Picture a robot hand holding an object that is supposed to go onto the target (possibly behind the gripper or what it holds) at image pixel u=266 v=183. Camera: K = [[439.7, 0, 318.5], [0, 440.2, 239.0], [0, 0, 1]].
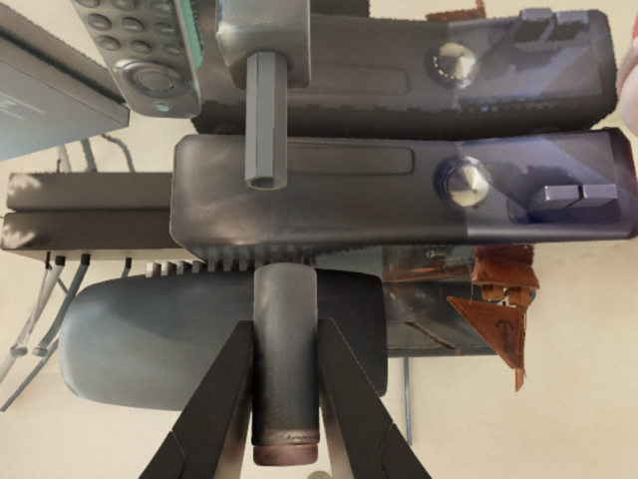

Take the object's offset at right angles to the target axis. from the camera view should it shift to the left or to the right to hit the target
to the left
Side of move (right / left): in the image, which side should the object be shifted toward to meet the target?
Left
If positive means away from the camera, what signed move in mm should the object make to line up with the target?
+2.8 mm
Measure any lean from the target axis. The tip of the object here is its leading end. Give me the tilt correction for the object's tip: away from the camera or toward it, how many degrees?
Toward the camera, 13°
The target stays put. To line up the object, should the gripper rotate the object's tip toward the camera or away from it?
Rotate the tip 13° toward the camera.
